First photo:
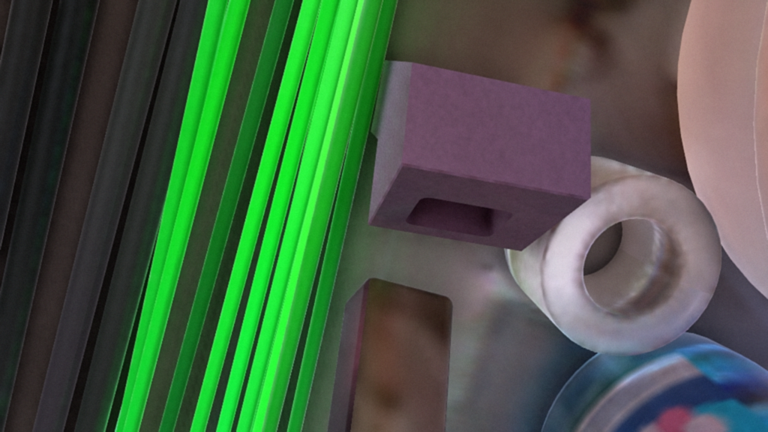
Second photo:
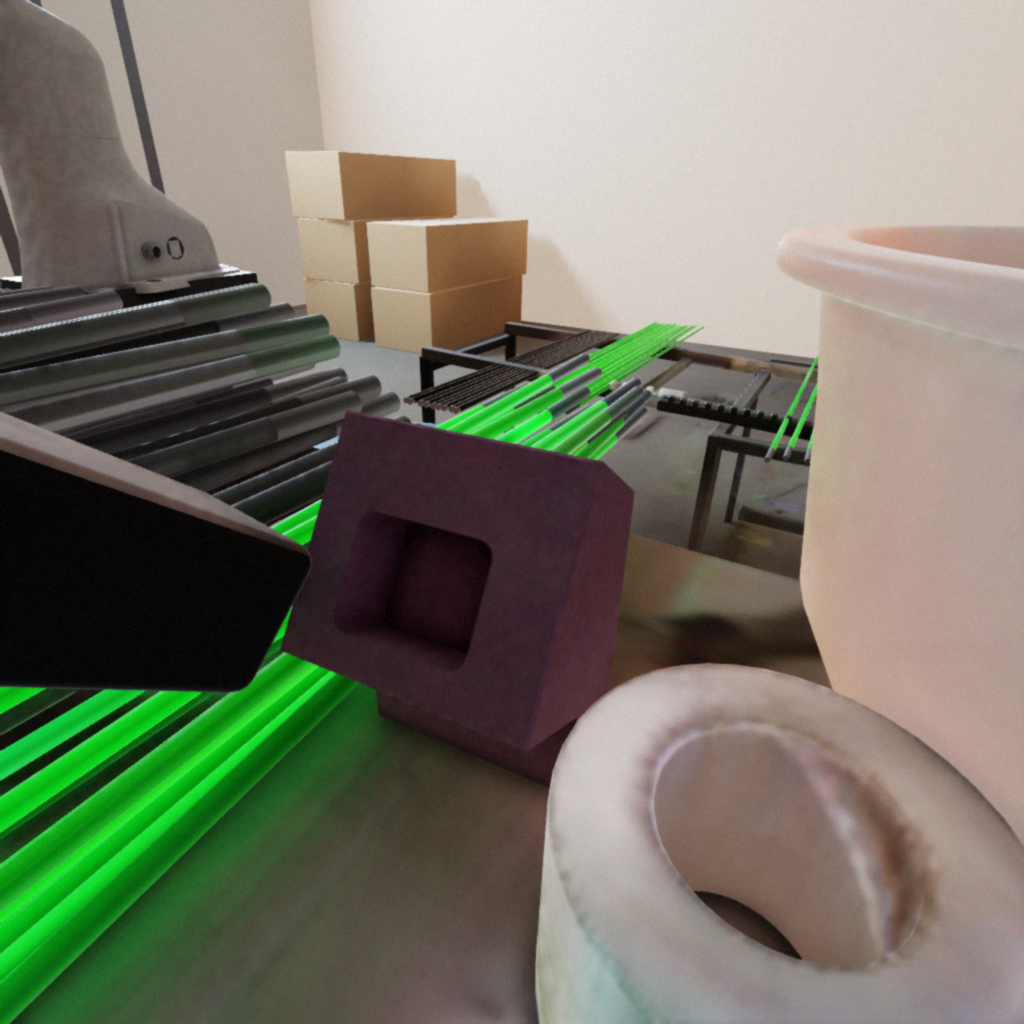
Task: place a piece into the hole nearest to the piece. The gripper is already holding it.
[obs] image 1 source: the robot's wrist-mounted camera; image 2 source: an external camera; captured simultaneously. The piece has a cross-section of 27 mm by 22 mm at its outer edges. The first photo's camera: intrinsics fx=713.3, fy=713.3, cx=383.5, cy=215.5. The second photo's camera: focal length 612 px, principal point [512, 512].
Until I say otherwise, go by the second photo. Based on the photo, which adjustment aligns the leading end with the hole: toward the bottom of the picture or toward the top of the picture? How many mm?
Up, 0.8 mm
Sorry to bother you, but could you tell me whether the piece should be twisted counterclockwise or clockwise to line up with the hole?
Counterclockwise
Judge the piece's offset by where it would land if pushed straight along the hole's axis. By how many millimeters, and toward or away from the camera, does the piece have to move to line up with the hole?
15.5 mm toward the camera.
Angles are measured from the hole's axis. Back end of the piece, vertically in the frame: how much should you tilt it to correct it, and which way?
9°, down
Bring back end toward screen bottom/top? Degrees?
Toward screen bottom, 9°
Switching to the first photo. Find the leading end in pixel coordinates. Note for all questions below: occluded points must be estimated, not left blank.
[398, 297]
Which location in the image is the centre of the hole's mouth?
[457, 218]
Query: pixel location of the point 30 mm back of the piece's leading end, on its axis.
[388, 398]
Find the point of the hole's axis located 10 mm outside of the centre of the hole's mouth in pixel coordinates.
[455, 249]
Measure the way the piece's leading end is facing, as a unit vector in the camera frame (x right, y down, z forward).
[0.10, -0.86, 0.50]
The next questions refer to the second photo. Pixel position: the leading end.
[229, 588]
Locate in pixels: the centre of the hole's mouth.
[409, 587]
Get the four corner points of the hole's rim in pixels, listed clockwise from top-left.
[362, 507], [496, 544], [460, 677], [329, 627]
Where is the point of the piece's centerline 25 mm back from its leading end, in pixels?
[61, 550]
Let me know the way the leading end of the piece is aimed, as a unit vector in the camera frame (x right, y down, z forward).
[0.34, 0.28, 0.90]
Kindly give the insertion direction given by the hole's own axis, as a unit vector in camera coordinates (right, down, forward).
[0.36, 0.13, 0.93]
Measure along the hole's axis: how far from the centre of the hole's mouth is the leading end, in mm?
25.8 mm
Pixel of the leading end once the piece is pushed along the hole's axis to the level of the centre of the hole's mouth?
[336, 590]
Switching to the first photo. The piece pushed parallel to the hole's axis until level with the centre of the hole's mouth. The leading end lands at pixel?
[406, 215]
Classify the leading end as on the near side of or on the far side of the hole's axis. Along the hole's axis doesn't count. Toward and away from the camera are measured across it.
Far side
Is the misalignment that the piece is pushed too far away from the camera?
Yes
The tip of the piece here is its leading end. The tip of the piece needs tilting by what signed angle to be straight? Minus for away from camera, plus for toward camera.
+9°
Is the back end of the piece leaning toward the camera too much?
Yes
